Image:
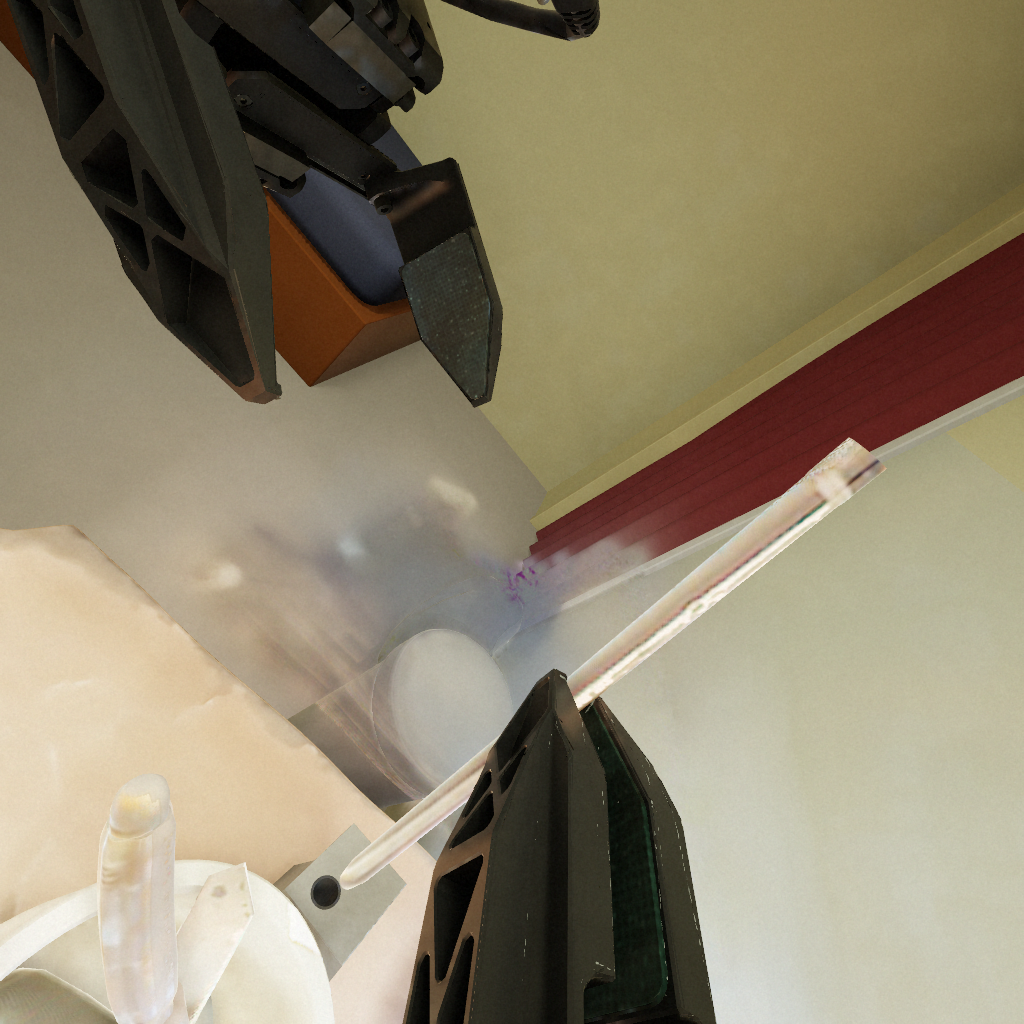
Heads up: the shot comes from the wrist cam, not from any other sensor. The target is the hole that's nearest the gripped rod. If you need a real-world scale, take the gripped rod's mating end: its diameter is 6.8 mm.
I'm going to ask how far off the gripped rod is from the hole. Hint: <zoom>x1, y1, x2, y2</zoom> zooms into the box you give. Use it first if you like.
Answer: <zoom>220, 734, 510, 1024</zoom>
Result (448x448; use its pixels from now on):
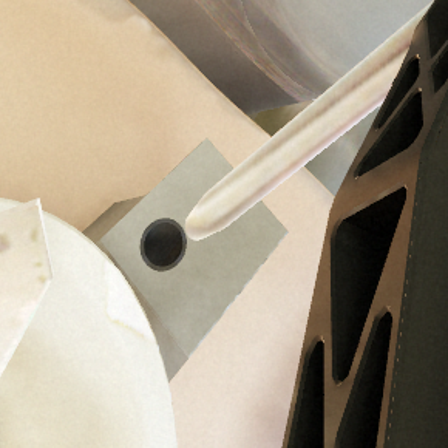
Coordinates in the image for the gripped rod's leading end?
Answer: (196, 225)
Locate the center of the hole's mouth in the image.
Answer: (163, 244)
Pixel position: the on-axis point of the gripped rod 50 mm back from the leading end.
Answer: (342, 105)
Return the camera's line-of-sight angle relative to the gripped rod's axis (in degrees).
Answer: 31°
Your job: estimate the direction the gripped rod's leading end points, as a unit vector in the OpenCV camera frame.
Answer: [-0.61, 0.68, 0.40]
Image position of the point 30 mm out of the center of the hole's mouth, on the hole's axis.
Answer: (216, 169)
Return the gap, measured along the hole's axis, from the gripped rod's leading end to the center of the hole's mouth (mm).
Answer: 31.9 mm
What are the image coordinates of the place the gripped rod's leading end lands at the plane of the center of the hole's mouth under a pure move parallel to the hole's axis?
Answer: (138, 306)
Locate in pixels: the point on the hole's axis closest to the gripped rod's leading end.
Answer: (220, 163)
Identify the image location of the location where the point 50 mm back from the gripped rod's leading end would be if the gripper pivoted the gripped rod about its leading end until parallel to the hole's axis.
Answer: (309, 68)
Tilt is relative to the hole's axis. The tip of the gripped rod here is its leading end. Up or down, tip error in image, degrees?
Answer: Up 4°
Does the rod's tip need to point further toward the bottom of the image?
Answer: Yes
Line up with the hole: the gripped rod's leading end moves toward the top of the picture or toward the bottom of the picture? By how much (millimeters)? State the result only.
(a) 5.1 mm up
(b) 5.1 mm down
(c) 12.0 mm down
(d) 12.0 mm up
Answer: d
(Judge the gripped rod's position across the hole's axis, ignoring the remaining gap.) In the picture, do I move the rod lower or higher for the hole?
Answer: Move it higher in the picture.
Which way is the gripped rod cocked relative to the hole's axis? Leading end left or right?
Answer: left
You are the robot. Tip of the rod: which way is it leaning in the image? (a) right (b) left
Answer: b
